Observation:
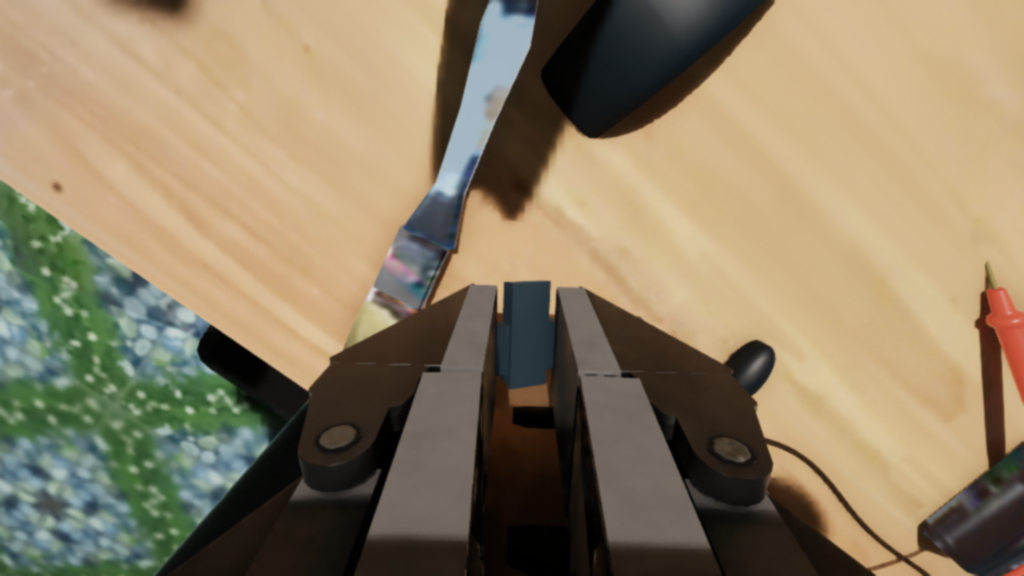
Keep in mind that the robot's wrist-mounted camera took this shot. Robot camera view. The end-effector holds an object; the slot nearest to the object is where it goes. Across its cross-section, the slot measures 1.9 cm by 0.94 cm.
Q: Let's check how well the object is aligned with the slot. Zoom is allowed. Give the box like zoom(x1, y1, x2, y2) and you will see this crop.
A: zoom(370, 220, 700, 550)
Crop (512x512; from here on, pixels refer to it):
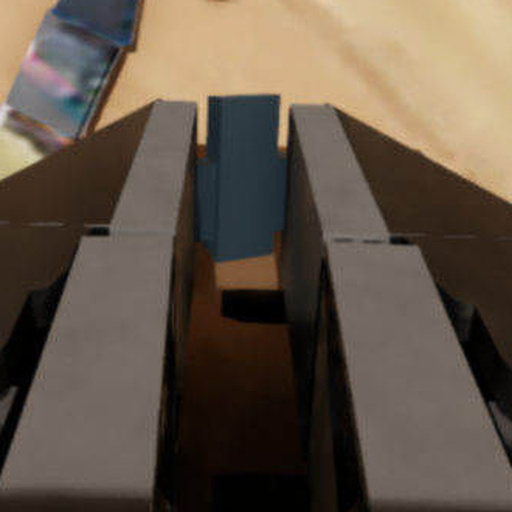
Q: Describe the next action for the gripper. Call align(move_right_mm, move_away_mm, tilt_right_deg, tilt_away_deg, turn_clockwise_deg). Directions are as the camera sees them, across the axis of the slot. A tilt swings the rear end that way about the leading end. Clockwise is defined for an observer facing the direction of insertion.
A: align(6.7, 6.6, 0, -7, 25)
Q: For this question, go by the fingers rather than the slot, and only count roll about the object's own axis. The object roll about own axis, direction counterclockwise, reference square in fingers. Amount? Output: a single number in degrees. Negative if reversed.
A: 24.3
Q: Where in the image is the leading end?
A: [237, 252]
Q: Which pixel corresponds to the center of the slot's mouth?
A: [279, 306]
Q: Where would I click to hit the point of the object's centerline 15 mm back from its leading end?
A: [240, 154]
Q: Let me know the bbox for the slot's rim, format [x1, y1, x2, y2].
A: [220, 288, 339, 325]
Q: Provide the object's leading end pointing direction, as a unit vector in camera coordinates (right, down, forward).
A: [-0.02, 0.98, 0.18]
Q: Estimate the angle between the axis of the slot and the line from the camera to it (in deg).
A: 55.2
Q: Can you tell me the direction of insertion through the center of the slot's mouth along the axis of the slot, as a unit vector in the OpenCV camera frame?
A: [-0.01, 0.95, 0.30]
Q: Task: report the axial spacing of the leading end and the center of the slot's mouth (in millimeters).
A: 14
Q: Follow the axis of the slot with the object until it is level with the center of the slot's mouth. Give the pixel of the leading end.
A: [236, 329]
